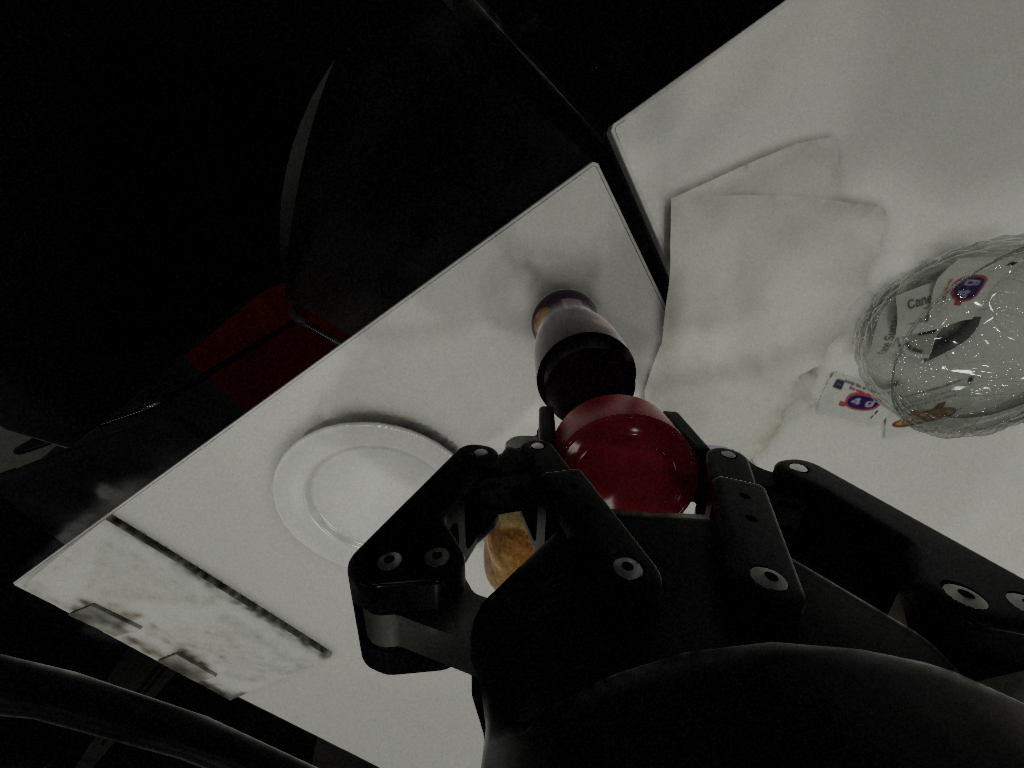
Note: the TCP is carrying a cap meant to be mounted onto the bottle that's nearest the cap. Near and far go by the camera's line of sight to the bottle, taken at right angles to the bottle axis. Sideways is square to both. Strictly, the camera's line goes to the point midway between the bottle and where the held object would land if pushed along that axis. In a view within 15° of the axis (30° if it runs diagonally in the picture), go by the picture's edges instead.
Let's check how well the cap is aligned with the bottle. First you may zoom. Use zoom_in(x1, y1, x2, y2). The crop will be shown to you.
zoom_in(470, 240, 740, 510)
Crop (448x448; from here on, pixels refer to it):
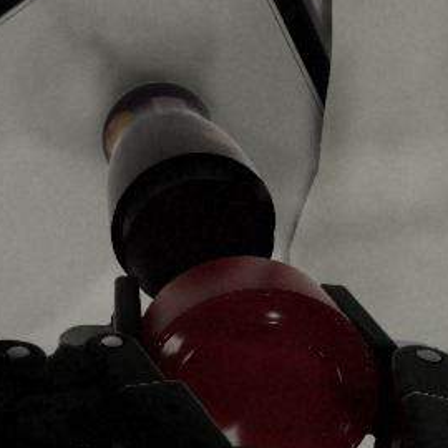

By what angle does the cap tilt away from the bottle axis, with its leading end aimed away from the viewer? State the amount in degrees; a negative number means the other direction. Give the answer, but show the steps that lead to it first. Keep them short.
Leading end at (237, 351)
20 mm back along its center line: (254, 396)
If it were straight, that would be at (259, 409)
The difference has a component of 12.7 px toward the viewer
At about 3.56 px/mm, that's 12.7 / 3.56 = 3.6 mm
Its back end leans asin(3.6 / 20) = 10° that way, so its leading end points away from the viewer
Answer: 10

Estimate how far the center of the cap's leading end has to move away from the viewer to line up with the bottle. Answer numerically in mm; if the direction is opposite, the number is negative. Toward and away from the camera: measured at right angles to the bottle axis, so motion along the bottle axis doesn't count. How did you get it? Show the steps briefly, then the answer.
Leading end at (237, 351), bottle at (199, 248)
Gap along the axis ≈ 32.9 mm
Pushed straight on, it lands at (211, 282)
Its miss has a component of 36.2 px away from the viewer
Scale that way ≈ 2.98 px/mm
Offset = 36.2 / 2.98 = 12.1 mm
Answer: -12.1

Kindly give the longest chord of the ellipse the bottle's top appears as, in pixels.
152 px

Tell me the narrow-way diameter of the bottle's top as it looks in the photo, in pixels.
129 px

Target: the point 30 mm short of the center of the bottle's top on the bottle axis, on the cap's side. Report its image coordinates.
(221, 306)

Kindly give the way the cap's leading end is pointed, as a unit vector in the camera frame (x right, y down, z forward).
[0.08, -0.30, 0.95]

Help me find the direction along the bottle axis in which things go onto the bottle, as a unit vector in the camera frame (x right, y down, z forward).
[0.01, -0.45, 0.89]

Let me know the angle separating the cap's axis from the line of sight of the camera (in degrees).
29°
